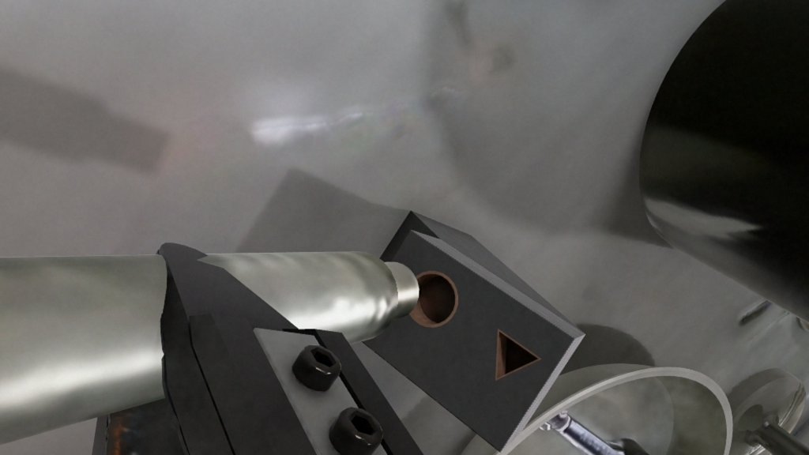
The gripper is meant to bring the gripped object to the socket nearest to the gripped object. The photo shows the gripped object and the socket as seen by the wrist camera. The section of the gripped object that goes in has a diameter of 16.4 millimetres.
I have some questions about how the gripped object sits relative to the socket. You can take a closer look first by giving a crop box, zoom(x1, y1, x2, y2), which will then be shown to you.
zoom(240, 130, 550, 440)
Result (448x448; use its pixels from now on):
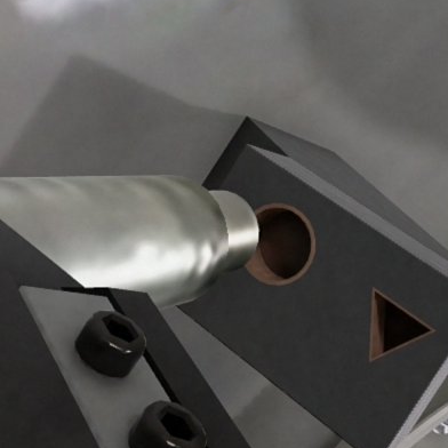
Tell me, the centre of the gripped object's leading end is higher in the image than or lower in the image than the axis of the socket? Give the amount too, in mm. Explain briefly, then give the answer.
Leading end at x=221, y=231, socket at x=276, y=243
Gap along the axis ≈ 35.4 mm
Pushed straight in, it lands at x=281, y=235
Its miss has a component of 8.3 px toward the top of the picture
Scale that way ≈ 4.22 px/mm
Offset = 8.3 / 4.22 = 2.0 mm
Answer: higher, 2.0 mm
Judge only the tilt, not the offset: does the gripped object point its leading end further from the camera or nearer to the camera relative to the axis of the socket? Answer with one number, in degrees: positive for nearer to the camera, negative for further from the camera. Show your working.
If it were straight, the gripped object would be seen about 24° from end-on
It's seen about 28° from end-on
Its back end leans 28 - 24 = 4° further from the camera, so its leading end points nearer to the camera
Answer: 4
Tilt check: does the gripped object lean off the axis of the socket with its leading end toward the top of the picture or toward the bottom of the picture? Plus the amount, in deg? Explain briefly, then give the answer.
Leading end at x=221, y=231
30 mm back along its center line: x=137, y=244
If it were straight, that would be at x=148, y=226
The difference has a component of 17.9 px toward the bottom of the picture
At about 6.03 px/mm, that's 17.9 / 6.03 = 3.0 mm
Its back end leans asin(3.0 / 30) = 6° that way, so its leading end points toward the top of the picture
Answer: up, 6°
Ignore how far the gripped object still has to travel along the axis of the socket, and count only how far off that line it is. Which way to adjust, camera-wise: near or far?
Far.
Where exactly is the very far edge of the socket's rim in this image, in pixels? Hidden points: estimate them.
x=242, y=242
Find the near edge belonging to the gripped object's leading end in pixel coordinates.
x=258, y=234
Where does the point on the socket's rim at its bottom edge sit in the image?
x=274, y=281
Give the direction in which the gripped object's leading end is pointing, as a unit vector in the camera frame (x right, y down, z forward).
[0.45, 0.03, 0.89]
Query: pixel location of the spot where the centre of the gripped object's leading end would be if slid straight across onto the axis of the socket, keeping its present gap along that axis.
x=215, y=241
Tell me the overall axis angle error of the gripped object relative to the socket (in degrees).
7°
